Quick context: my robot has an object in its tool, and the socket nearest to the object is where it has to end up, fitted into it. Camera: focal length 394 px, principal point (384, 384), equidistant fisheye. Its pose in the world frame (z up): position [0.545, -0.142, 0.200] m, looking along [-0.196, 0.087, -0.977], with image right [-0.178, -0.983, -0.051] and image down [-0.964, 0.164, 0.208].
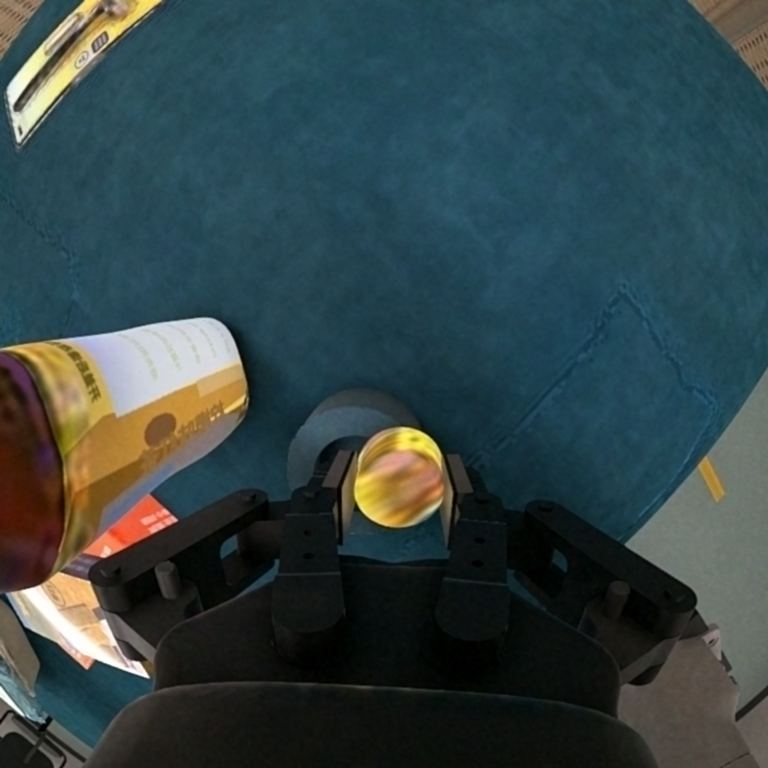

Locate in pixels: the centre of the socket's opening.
(355, 475)

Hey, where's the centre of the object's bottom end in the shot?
(399, 464)

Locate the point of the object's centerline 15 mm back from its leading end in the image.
(398, 483)

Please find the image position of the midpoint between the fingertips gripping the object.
(398, 481)

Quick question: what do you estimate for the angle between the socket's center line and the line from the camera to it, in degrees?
26

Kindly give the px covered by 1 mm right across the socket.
2.2

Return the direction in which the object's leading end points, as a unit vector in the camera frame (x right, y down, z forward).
[0.07, -0.29, 0.96]

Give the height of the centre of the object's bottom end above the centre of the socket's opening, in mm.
13.1

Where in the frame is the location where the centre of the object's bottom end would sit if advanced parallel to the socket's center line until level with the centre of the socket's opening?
(400, 452)

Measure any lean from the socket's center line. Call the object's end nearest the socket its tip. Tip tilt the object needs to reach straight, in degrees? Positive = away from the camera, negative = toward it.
+5°

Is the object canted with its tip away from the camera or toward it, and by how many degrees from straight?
Tip toward the camera, 5°

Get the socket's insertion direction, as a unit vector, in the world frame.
[0.00, 0.00, -1.00]

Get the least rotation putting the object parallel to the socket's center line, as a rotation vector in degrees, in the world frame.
[2, 4, 0]

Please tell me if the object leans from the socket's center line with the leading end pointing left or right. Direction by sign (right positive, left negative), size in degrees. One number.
0

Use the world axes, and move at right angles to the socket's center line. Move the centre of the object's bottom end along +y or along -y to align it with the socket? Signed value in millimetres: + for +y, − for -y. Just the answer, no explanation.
22.2

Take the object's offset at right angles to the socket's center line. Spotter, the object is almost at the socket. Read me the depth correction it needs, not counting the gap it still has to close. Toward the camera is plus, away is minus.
-14.8 mm

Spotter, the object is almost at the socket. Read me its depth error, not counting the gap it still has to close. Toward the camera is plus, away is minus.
+14.8 mm
